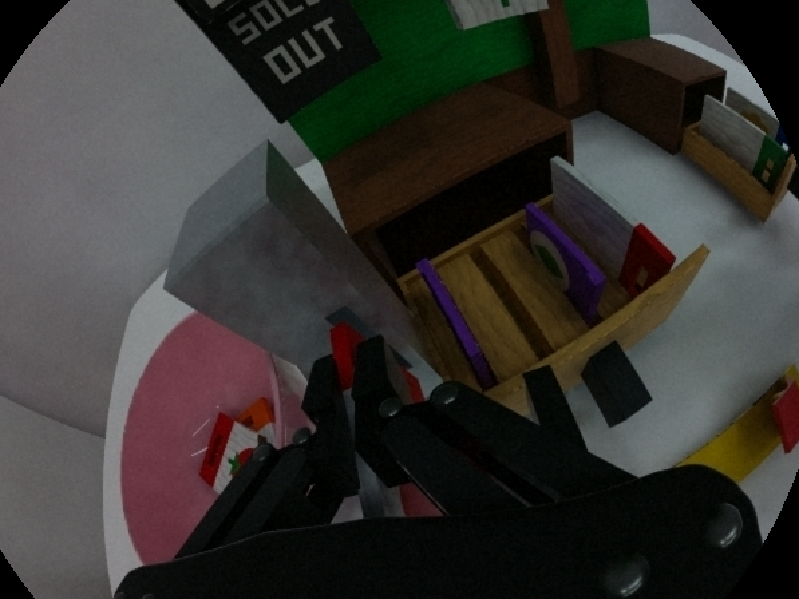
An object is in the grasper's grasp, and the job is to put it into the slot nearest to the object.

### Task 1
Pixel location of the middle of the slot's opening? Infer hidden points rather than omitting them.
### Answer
(377, 347)
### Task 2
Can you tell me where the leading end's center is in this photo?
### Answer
(381, 358)
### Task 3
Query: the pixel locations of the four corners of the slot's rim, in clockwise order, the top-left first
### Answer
(323, 318), (345, 305), (413, 366), (398, 374)
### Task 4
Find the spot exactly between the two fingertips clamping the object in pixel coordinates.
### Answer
(361, 367)
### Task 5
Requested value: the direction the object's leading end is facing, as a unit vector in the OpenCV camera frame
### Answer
[-0.22, -0.75, 0.62]
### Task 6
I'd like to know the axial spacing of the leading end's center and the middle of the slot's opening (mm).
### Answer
3.5 mm
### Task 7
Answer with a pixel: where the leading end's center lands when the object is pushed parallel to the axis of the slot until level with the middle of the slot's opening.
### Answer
(378, 349)
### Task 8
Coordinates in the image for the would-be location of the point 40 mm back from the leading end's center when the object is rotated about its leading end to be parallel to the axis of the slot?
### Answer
(425, 480)
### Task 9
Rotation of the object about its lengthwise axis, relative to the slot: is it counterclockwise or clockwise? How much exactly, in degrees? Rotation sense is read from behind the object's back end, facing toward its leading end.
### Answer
counterclockwise, 3.0°
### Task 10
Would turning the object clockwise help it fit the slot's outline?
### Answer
Yes.
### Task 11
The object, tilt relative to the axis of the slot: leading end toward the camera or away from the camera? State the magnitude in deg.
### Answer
away, 2.4°
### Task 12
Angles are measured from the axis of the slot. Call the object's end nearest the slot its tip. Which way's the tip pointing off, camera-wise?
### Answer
Away from the camera.
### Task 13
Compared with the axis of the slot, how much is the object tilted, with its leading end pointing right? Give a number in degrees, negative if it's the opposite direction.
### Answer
4.1
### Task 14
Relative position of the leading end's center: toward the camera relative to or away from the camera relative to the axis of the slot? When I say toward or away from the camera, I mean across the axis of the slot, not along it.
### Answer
away
